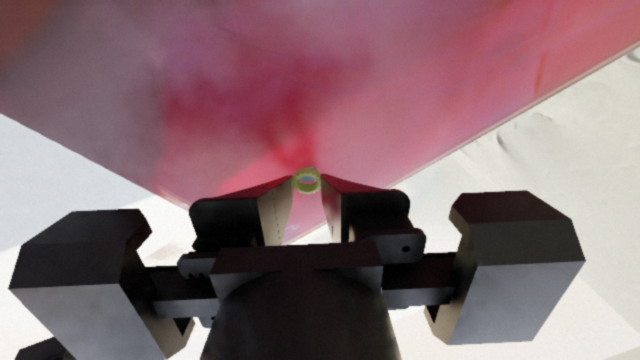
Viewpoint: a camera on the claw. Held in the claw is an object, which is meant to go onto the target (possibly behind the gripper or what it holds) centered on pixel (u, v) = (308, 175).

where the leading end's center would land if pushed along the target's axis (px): (306, 174)

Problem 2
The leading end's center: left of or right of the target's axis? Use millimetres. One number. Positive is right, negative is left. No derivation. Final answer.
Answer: -1.3

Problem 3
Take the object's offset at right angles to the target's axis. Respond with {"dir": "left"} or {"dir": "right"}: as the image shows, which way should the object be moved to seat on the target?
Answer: {"dir": "right"}

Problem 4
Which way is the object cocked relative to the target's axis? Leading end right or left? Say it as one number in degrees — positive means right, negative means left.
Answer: +13.2

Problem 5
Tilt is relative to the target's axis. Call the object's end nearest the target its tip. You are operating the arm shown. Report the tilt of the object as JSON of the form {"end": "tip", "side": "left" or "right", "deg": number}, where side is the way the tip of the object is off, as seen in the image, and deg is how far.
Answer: {"end": "tip", "side": "right", "deg": 13.2}
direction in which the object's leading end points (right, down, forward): [-0.02, -0.67, 0.75]

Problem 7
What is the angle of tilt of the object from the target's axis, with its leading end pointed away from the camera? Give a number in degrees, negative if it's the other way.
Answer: +5.4

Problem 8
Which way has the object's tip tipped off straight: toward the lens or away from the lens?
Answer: Away from the lens, by 5.4°.
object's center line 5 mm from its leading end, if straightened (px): (309, 182)
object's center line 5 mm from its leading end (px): (307, 182)
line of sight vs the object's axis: 41.3 degrees
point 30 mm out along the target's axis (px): (318, 205)
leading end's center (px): (307, 177)
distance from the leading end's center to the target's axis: 2.4 mm
